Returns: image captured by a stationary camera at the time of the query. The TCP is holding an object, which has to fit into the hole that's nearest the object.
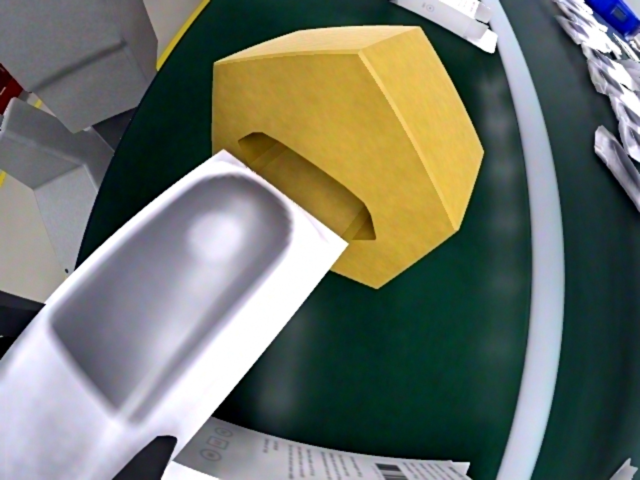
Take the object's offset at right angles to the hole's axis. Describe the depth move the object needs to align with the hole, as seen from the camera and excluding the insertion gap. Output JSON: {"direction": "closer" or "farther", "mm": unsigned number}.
{"direction": "closer", "mm": 5.8}
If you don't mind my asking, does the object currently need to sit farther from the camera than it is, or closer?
closer
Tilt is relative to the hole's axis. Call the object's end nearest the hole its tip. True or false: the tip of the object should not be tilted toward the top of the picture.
False
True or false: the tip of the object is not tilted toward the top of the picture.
True
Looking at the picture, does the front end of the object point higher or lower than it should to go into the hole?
lower
